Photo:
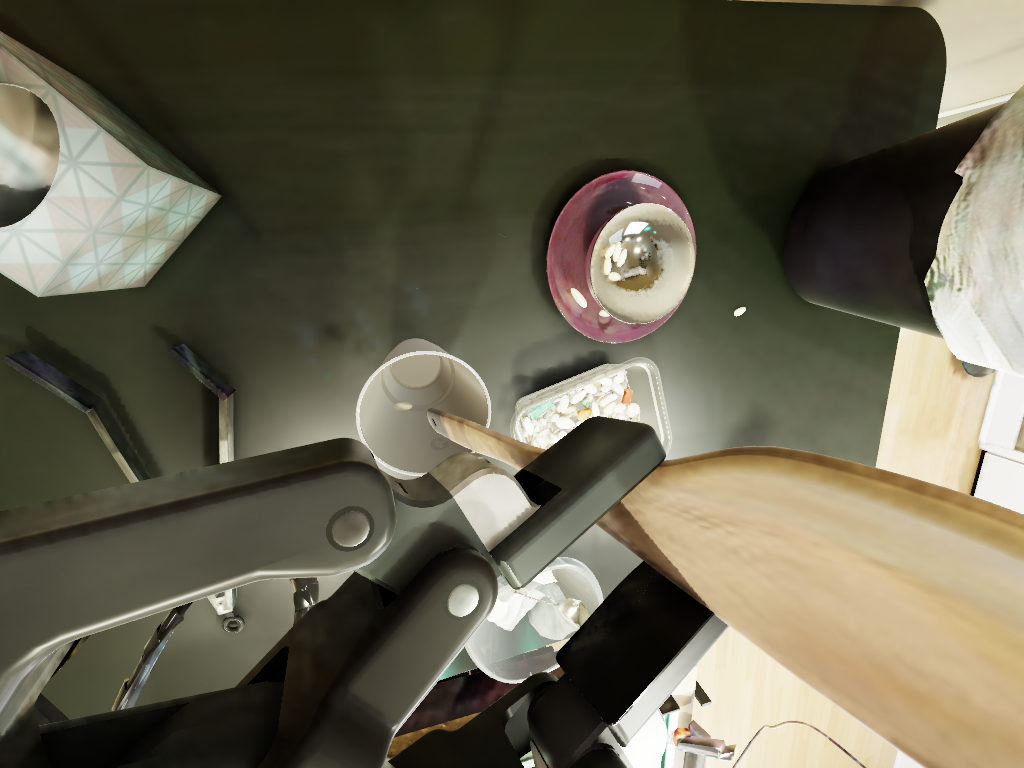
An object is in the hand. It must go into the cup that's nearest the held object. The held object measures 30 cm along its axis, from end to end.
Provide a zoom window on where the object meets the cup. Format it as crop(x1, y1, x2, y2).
crop(290, 220, 570, 500)
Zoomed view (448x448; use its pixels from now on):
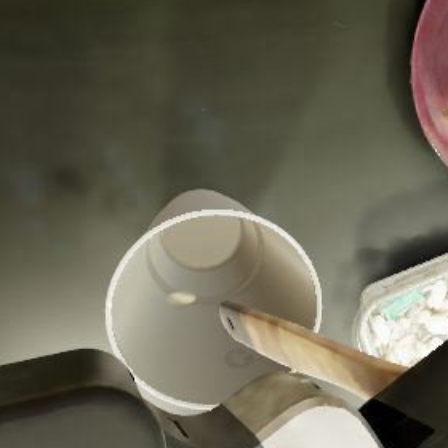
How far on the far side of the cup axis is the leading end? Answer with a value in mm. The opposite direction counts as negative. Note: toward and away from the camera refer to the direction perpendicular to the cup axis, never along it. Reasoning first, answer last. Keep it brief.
Leading end at x=229, y=320, cup at x=218, y=313
Gap along the axis ≈ 19.8 mm
Pushed straight in, it lands at x=225, y=305
Its miss has a component of 6.8 px toward the camera
Scale that way ≈ 2.05 px/mm
Offset = 6.8 / 2.05 = 3.3 mm
=> -3.3
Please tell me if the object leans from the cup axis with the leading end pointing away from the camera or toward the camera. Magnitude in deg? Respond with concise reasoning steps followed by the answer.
Leading end at x=229, y=320
50 mm back along its center line: x=259, y=334
If it were straight, that would be at x=240, y=368
The difference has a component of 25.8 px toward the camera
At about 2.53 px/mm, that's 25.8 / 2.53 = 10.2 mm
Its back end leans asin(10.2 / 50) = 12° that way, so its leading end points away from the camera
=> Away, 12 degrees
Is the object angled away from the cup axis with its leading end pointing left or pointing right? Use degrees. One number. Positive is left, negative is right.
11
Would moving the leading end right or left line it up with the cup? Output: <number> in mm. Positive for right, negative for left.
-4.0
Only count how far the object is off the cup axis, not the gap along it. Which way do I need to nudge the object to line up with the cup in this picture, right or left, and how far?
Left, 4.0 mm
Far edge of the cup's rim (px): x=238, y=403
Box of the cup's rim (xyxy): [110, 215, 317, 405]
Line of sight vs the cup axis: 20 degrees
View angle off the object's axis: 14 degrees
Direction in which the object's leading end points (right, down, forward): [-0.39, -0.03, 0.92]
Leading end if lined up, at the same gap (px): x=221, y=329
